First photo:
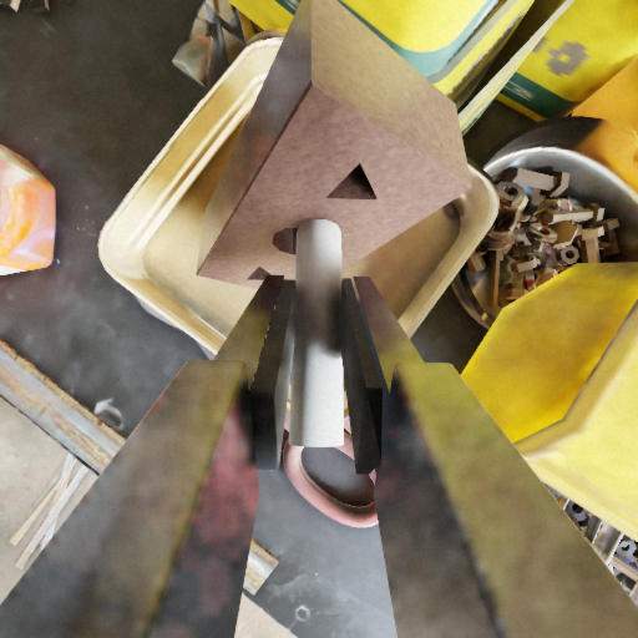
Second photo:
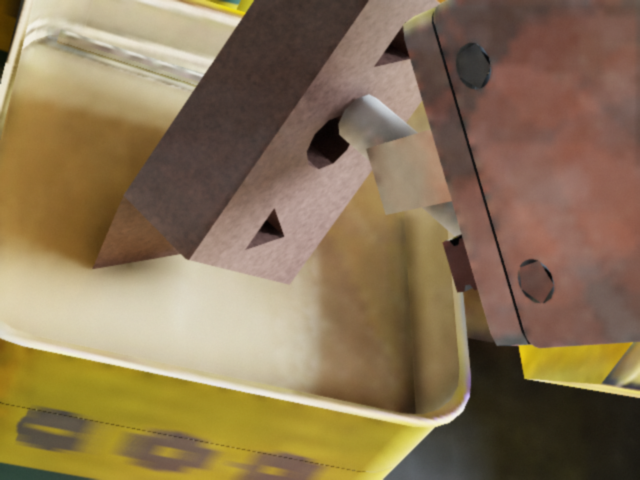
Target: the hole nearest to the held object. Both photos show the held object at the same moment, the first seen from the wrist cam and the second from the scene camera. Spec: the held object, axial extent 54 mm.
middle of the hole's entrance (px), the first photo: (297, 242)
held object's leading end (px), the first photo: (318, 232)
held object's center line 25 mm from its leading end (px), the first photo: (317, 318)
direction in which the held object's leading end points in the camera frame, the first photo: [0.01, -0.96, 0.29]
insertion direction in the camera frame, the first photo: [-0.01, -0.95, 0.31]
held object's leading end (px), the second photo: (358, 116)
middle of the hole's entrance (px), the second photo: (331, 142)
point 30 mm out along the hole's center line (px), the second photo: (417, 214)
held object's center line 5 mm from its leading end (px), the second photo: (371, 128)
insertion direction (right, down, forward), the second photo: [-0.64, -0.58, 0.51]
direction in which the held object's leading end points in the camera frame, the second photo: [-0.62, -0.60, 0.51]
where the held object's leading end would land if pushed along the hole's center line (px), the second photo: (356, 115)
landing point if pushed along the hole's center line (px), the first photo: (318, 230)
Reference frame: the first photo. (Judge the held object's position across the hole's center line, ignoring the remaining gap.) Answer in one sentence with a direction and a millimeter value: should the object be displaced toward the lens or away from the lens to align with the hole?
It should be displaced 6.2 mm away from the lens.
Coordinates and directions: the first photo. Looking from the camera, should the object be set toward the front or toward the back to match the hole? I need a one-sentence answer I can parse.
It should be set toward the back.
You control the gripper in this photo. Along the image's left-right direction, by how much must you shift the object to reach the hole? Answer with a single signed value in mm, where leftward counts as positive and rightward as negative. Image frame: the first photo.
+6.1 mm
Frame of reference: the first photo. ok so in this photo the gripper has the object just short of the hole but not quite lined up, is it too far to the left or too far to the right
too far to the right
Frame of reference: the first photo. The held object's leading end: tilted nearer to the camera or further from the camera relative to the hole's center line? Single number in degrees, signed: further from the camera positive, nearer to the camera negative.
-1
